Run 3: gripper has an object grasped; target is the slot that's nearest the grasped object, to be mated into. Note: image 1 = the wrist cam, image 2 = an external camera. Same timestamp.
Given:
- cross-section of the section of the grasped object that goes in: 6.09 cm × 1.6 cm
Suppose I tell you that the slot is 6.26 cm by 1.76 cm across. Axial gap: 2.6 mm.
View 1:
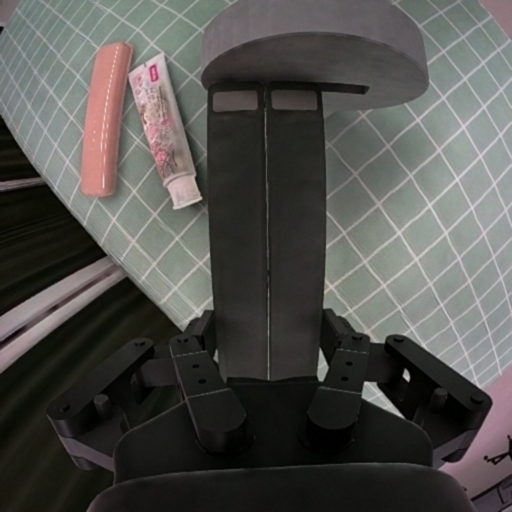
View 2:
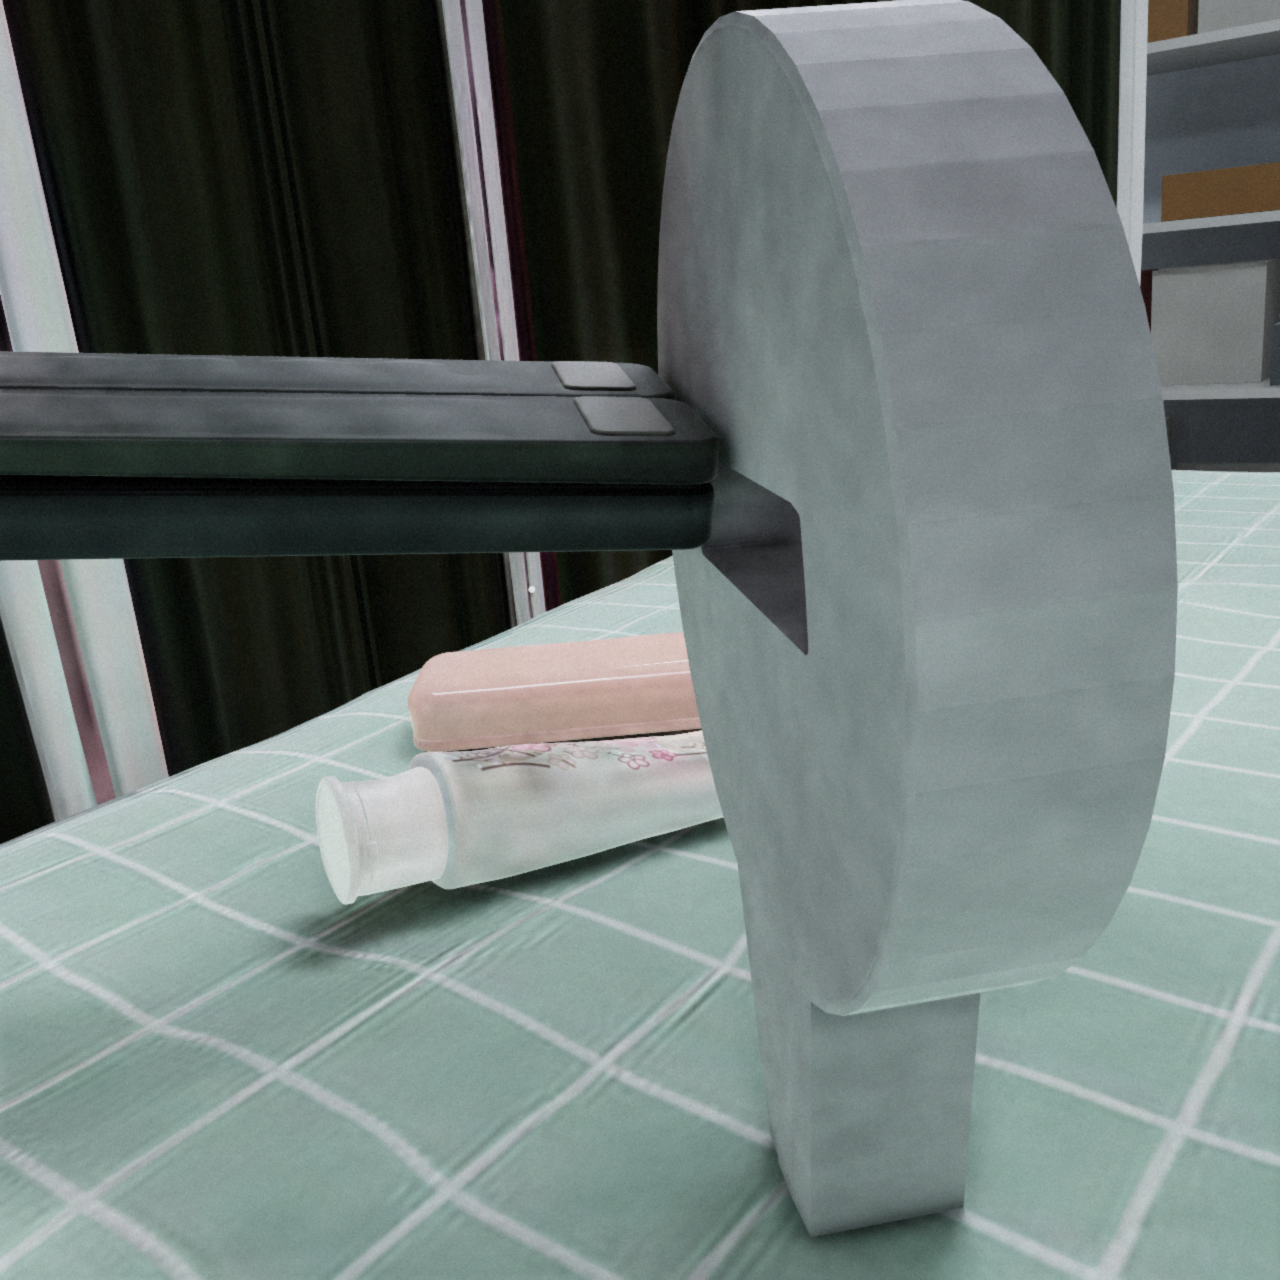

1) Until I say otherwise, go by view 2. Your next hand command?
Tilt the object's back end 6° toward the bottom of the picture and 2° further from the camera, pivoting on its leading end. Roll it 8° anticlockwise, as seen from its back end. Shift the object 14 mm toward the bottom of the picture and 27 mm nearer to the camera. Then push it straight in.

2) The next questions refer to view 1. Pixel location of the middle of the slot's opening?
[315, 86]

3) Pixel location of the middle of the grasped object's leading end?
[264, 85]

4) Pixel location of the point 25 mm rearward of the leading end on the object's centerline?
[265, 126]

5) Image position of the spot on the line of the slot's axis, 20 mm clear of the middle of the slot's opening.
[316, 118]

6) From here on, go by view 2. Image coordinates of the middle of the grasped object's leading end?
[679, 444]

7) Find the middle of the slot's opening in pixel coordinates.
[741, 535]

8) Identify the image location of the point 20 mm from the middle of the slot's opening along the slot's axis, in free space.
[598, 552]

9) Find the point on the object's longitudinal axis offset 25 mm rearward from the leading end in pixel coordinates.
[521, 443]

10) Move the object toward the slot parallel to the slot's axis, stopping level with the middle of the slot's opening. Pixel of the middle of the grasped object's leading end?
[696, 442]

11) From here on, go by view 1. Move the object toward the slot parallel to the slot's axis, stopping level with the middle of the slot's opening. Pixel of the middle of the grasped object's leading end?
[264, 81]

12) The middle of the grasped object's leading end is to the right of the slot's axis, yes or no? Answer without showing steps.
No

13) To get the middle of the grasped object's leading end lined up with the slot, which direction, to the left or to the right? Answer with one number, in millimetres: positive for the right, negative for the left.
29
